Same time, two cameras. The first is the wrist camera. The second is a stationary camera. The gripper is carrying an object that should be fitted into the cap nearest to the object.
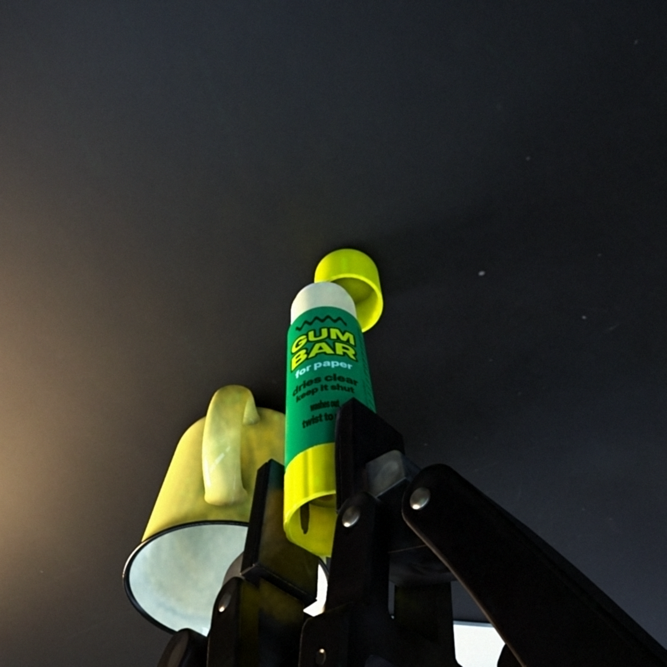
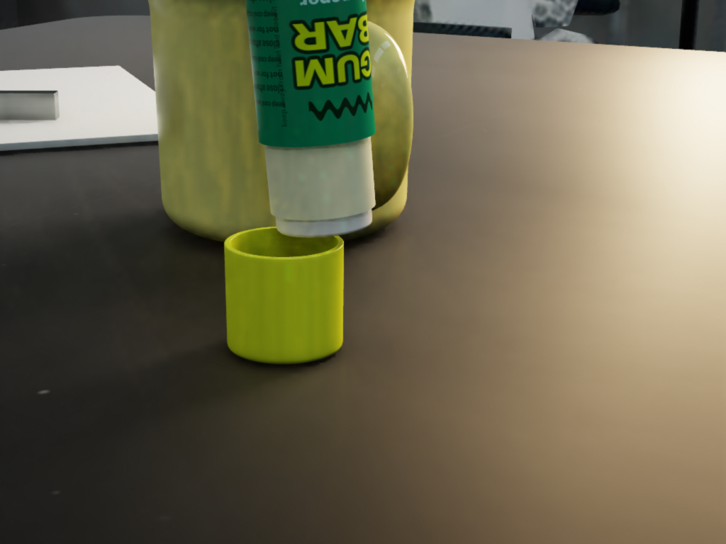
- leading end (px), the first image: (322, 305)
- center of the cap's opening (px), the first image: (347, 305)
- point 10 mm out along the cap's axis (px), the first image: (348, 317)
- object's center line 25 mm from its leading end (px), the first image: (325, 339)
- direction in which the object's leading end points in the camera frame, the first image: [-0.05, -0.58, 0.82]
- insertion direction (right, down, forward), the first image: [0.00, -0.53, 0.85]
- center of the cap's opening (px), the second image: (284, 241)
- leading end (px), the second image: (324, 226)
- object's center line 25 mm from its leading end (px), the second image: (316, 130)
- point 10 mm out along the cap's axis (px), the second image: (283, 204)
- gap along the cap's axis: 3.2 mm
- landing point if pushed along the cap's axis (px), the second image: (324, 238)
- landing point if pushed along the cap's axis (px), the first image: (323, 302)
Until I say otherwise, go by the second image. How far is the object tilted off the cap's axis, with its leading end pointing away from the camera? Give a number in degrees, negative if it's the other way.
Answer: -2
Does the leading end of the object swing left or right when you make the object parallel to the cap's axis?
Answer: left
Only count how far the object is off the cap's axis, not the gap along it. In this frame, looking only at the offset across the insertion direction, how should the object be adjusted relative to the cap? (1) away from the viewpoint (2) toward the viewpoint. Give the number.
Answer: 2
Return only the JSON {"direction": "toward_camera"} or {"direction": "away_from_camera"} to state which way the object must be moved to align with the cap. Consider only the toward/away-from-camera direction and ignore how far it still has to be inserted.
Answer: {"direction": "toward_camera"}
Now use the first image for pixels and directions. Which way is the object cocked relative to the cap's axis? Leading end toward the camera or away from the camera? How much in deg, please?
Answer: 3° toward
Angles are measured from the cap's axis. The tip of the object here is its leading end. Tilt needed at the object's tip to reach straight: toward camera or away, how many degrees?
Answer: Away, 3°
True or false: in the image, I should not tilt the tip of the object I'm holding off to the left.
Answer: True
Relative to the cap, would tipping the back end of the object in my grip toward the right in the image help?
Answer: No
